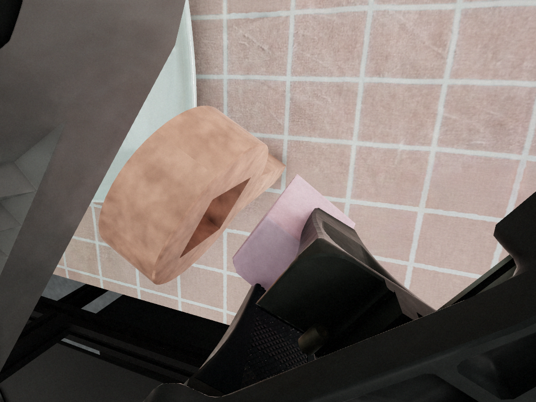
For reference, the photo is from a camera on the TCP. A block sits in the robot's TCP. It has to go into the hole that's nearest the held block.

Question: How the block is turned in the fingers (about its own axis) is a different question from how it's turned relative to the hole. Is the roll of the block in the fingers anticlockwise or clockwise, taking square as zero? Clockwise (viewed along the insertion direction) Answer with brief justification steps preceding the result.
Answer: Across its leading end, its midline runs from (243, 242) to (284, 191)
Square in the fingers, that would run from (241, 246) to (286, 187)
So it's rolled about 11° anticlockwise
Answer: anticlockwise
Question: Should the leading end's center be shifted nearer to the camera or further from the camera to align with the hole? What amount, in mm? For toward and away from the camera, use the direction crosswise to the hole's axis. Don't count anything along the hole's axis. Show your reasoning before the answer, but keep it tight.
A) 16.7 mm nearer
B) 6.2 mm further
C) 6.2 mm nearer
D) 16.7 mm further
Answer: Leading end at (262, 218), hole at (217, 215)
Gap along the axis ≈ 20.2 mm
Pushed straight in, it lands at (226, 190)
Its miss has a component of 8.5 px nearer to the camera
Scale that way ≈ 0.51 px/mm
Offset = 8.5 / 0.51 = 16.7 mm
Answer: D
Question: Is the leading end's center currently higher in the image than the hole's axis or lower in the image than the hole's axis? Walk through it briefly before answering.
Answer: Leading end at (262, 218), hole at (217, 215)
Gap along the axis ≈ 20.2 mm
Pushed straight in, it lands at (226, 190)
Its miss has a component of 25.5 px toward the top of the picture
Scale that way ≈ 2.18 px/mm
Offset = 25.5 / 2.18 = 11.7 mm
Answer: higher
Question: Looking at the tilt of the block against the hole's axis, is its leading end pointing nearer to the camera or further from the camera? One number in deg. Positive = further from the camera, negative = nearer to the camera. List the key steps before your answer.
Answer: If it were straight, the block would be seen about 83° from end-on
It's seen about 91° from end-on
Its back end leans 91 - 83 = 8° further from the camera, so its leading end points nearer to the camera
Answer: -8
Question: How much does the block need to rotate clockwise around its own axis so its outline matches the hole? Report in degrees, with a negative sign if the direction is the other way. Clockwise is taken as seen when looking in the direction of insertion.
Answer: +10
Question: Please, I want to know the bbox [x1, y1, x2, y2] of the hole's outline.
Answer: [178, 177, 251, 258]
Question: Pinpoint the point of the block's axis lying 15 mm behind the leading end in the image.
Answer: (290, 239)
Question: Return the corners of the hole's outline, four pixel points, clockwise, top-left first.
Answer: (213, 197), (251, 177), (219, 229), (178, 258)
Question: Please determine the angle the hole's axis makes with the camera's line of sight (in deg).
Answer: 77°
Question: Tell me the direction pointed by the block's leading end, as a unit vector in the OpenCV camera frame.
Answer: [-0.79, -0.61, 0.01]
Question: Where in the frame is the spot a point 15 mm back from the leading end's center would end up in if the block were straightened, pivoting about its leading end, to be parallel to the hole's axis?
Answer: (290, 239)
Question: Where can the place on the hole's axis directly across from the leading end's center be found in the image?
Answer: (249, 241)
